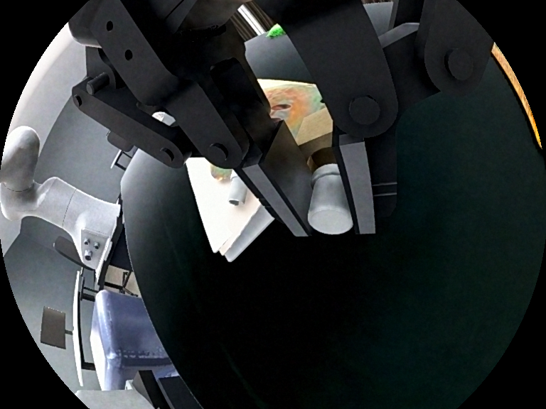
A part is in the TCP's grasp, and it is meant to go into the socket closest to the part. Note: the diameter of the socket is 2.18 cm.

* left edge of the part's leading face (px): [311, 179]
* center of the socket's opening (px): [334, 170]
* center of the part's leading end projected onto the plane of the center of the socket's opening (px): [335, 176]
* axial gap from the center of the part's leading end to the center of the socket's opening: 4 mm
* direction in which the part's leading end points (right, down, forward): [0.28, -0.76, 0.59]

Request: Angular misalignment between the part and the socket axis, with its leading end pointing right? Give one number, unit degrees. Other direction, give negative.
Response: -1
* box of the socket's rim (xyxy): [306, 146, 362, 190]

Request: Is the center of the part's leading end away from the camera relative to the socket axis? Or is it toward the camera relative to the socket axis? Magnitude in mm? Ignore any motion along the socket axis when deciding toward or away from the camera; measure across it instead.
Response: away, 3 mm
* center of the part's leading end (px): [334, 182]
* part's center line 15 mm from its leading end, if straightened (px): [330, 213]
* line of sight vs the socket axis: 41 degrees
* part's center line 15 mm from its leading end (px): [331, 213]
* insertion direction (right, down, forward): [0.29, -0.77, 0.56]
